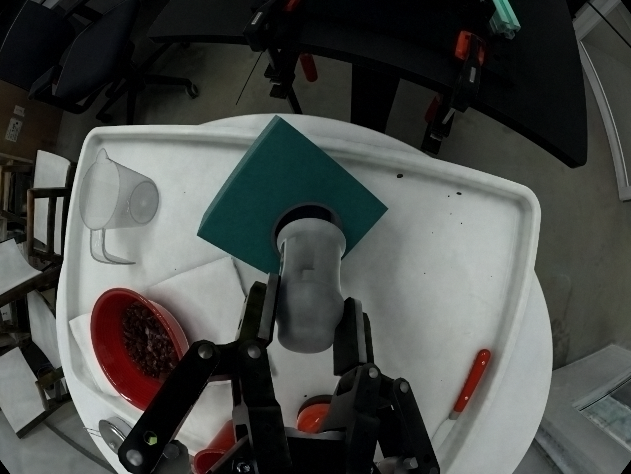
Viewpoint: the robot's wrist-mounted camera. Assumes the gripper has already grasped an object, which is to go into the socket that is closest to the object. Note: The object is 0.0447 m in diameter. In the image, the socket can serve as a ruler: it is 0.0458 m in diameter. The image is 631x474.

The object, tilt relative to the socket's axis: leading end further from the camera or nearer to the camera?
Nearer
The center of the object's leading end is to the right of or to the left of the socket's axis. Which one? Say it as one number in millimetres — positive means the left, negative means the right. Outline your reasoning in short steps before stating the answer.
Leading end at (311, 243), socket at (307, 236)
Gap along the axis ≈ 10.2 mm
Pushed straight in, it lands at (308, 236)
Its miss has a component of 0.5 px to the right
Scale that way ≈ 1.46 px/mm
Offset = 0.5 / 1.46 = 0.3 mm
=> -0.3
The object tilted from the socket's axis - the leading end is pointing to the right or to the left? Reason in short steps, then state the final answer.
Leading end at (311, 243)
50 mm back along its center line: (307, 310)
If it were straight, that would be at (332, 293)
The difference has a component of 31.0 px to the left
At about 1.94 px/mm, that's 31.0 / 1.94 = 16.0 mm
Its back end leans asin(16.0 / 50) = 19° that way, so its leading end points to the right
=> Right
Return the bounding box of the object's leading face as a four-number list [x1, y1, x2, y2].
[277, 217, 345, 265]
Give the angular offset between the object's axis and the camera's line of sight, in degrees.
46°
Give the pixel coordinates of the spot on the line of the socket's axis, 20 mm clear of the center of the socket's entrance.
(314, 251)
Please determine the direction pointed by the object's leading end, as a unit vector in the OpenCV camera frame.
[0.03, -0.70, 0.72]
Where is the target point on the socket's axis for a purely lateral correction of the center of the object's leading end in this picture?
(310, 243)
